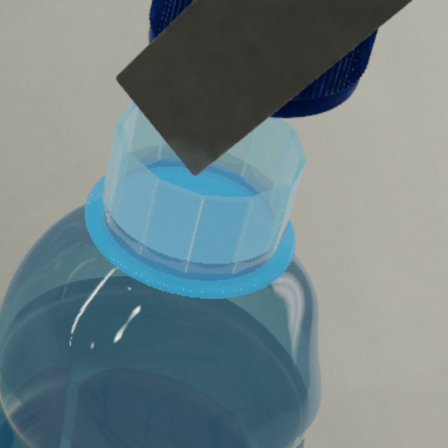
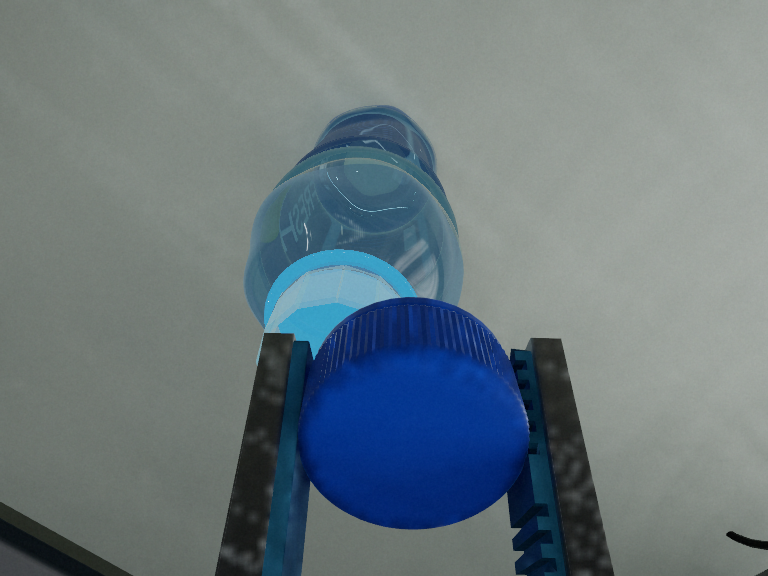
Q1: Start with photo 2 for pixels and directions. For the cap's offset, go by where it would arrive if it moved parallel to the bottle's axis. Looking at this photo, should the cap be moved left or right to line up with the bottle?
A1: It should be moved left.
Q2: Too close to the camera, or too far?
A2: Too close.
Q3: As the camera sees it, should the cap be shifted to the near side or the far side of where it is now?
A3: the far side
